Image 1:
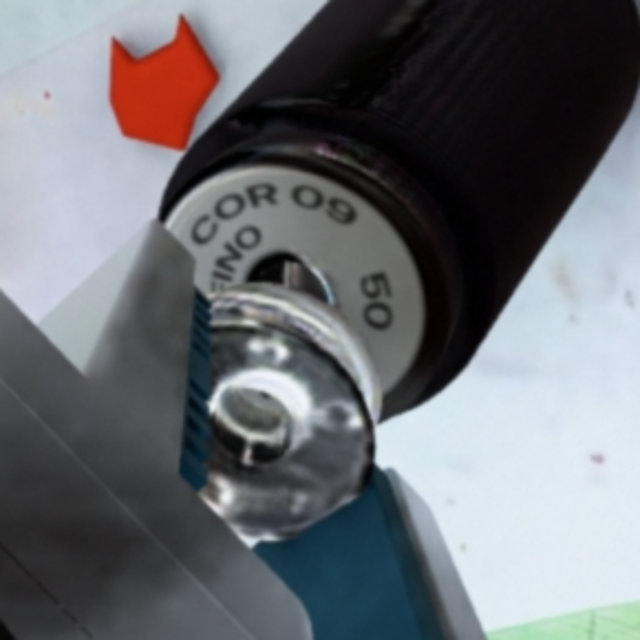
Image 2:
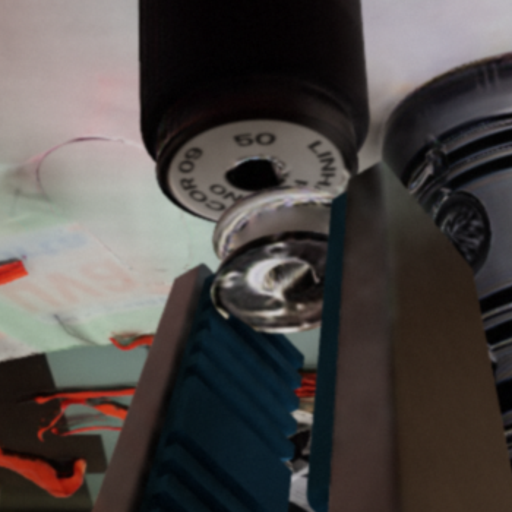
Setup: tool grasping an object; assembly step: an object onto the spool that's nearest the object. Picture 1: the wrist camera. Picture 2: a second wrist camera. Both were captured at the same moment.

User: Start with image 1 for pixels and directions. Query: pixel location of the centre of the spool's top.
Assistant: (291, 298)
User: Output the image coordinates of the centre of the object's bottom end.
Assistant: (270, 381)
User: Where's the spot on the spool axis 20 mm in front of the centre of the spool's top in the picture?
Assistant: (220, 385)
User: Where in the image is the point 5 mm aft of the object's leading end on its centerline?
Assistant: (259, 408)
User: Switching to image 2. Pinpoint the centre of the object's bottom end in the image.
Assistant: (284, 232)
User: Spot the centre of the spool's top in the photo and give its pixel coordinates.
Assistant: (257, 174)
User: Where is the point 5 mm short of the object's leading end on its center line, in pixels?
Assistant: (287, 261)
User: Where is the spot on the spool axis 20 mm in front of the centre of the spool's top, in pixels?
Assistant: (261, 292)
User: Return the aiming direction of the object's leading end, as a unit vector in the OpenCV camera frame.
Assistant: [-0.07, -0.65, 0.76]
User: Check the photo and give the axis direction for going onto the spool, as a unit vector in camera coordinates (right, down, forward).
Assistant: [-0.02, -0.75, 0.67]
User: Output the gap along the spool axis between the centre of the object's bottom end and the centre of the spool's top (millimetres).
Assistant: 11.5 mm
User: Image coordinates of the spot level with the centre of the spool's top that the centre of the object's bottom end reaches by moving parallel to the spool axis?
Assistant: (280, 168)
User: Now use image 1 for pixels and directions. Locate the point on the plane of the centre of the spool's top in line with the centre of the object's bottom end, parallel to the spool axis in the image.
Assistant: (306, 332)
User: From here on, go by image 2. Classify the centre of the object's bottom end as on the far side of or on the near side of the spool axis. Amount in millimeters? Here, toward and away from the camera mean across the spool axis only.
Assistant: Near side, 1.3 mm
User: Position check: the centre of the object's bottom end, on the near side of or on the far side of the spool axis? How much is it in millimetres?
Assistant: Near side, 1.3 mm
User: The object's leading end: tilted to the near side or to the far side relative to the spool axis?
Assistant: Far side
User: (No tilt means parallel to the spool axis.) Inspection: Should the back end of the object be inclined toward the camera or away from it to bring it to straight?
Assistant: The back end should be inclined 8° away from the camera.
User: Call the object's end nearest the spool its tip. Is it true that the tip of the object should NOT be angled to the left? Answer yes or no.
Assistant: yes
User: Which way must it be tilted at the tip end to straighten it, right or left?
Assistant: right
